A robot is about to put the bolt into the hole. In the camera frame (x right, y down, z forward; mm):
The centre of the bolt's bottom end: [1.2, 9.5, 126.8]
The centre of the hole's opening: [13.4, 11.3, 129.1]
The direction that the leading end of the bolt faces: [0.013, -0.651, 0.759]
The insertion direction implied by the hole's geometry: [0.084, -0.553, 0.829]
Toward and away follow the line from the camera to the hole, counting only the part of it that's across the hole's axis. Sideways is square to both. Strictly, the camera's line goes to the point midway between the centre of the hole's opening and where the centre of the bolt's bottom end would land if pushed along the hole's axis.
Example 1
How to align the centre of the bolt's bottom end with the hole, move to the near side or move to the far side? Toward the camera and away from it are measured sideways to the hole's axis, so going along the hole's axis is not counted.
far side
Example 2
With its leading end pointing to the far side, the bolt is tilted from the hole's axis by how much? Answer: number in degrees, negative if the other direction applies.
-7
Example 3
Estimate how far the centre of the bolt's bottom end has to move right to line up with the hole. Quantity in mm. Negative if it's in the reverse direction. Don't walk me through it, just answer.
12.1
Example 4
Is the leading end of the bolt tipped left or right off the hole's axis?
left
